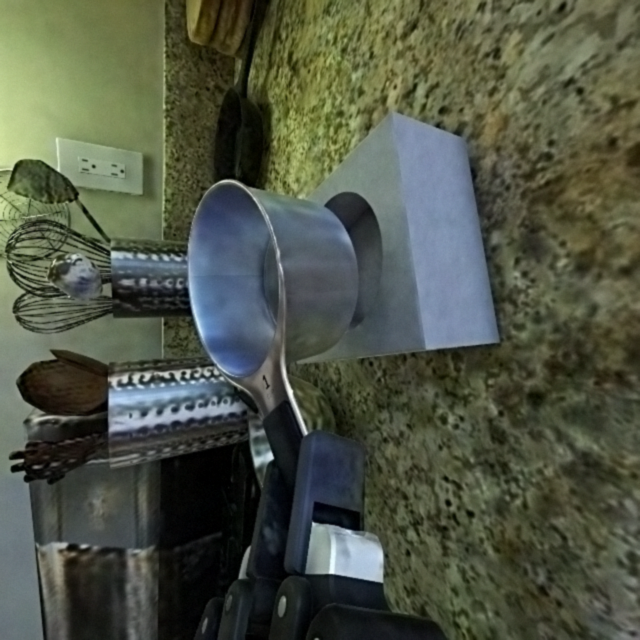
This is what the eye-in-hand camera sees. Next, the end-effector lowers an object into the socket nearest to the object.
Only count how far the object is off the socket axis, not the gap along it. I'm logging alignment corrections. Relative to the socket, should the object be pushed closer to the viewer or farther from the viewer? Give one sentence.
It should be pushed farther from the viewer.

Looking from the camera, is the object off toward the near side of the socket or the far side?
Near side

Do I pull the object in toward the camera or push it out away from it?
Push it out away from the camera, 13.7 mm.

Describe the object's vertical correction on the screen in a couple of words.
Move it up

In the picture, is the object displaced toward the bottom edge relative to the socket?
Yes

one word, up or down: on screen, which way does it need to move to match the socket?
up

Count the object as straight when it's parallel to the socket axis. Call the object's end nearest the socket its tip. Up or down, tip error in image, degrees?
Up 3°

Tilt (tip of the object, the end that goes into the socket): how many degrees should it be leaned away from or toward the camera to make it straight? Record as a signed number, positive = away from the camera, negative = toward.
-12°
